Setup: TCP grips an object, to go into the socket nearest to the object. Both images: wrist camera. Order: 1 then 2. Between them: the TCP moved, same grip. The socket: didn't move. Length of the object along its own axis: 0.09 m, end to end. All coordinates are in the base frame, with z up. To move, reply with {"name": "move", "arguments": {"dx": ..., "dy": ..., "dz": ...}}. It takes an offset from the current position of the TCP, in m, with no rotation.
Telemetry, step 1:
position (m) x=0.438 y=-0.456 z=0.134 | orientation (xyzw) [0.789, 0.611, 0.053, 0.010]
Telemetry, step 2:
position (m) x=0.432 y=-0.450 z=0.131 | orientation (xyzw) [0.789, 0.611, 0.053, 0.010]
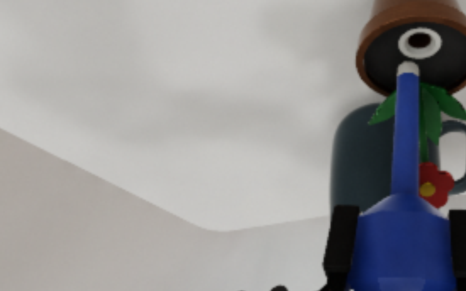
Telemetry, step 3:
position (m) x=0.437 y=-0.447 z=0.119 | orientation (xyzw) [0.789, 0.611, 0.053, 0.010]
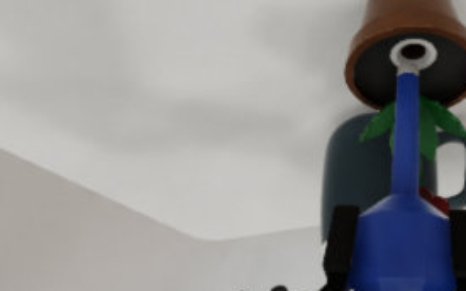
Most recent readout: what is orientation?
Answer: [0.789, 0.611, 0.053, 0.010]
